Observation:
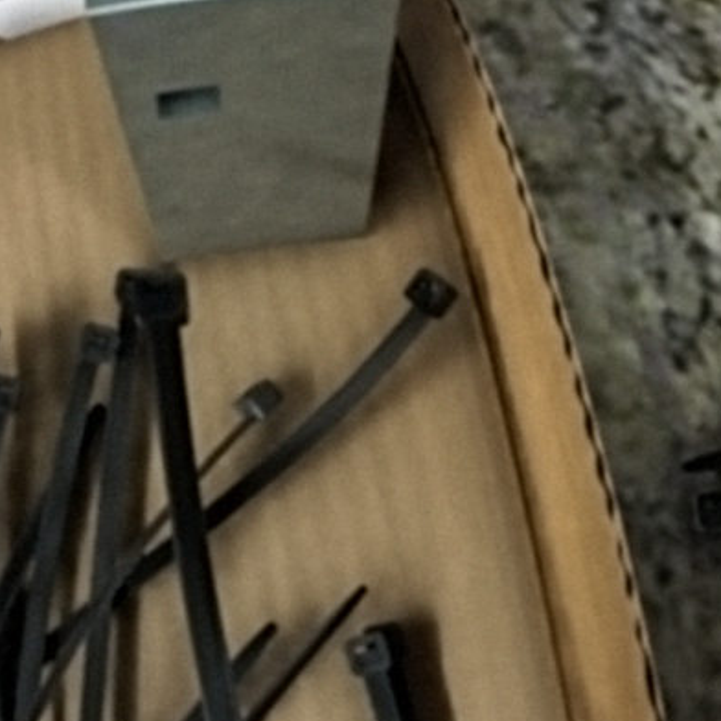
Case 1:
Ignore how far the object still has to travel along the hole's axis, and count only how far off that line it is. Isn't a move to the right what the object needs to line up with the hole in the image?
Yes

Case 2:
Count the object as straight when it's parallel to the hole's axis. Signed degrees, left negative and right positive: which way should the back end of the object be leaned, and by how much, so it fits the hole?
-8°

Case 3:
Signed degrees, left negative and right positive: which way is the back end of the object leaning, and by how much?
+8°

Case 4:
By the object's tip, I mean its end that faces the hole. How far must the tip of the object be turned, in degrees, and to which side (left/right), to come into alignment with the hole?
8 degrees, right
